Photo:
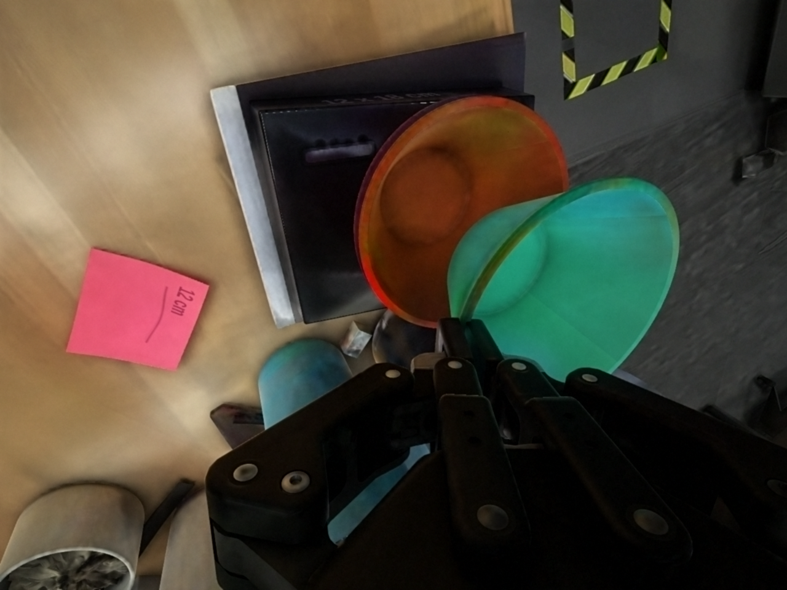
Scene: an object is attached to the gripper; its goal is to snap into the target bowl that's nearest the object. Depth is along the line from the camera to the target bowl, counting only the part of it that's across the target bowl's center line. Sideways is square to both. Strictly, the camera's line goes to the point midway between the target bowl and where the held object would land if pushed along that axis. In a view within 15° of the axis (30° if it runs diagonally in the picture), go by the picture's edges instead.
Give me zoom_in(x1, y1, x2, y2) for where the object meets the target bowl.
zoom_in(270, 0, 750, 480)
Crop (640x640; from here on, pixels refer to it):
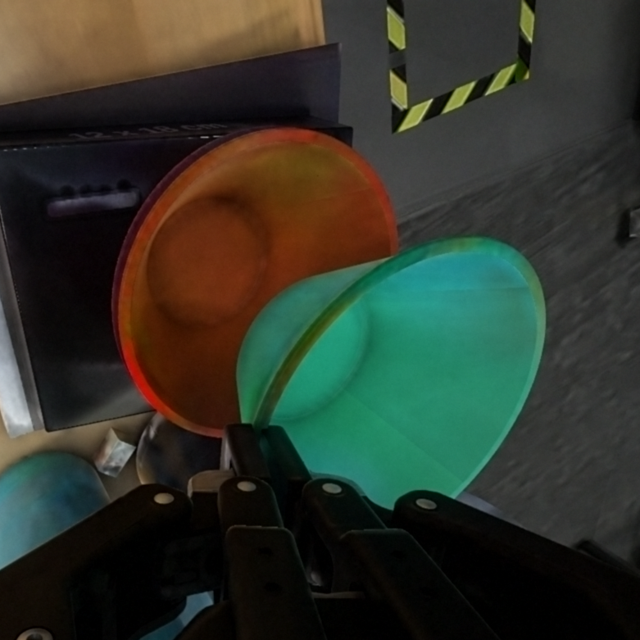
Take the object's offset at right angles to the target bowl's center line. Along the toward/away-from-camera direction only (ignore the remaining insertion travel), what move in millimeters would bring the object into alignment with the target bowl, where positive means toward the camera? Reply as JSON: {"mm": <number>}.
{"mm": 24}
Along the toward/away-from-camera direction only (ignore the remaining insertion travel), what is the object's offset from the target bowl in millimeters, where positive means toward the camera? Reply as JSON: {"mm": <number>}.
{"mm": -24}
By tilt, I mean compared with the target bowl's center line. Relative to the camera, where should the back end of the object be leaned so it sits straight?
Toward the camera
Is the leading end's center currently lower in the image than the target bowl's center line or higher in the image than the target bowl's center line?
Lower
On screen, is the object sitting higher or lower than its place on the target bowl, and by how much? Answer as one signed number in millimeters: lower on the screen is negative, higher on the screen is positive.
-9 mm
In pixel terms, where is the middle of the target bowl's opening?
(270, 301)
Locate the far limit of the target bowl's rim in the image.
(357, 357)
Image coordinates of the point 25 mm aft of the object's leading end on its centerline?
(343, 378)
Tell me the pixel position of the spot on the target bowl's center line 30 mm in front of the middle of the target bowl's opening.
(315, 328)
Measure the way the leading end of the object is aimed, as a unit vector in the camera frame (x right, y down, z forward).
[-0.41, -0.47, 0.78]
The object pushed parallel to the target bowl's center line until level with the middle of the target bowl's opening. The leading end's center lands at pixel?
(297, 346)
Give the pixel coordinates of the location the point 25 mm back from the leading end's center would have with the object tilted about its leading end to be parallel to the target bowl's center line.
(341, 375)
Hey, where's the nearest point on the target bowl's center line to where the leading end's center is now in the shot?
(275, 304)
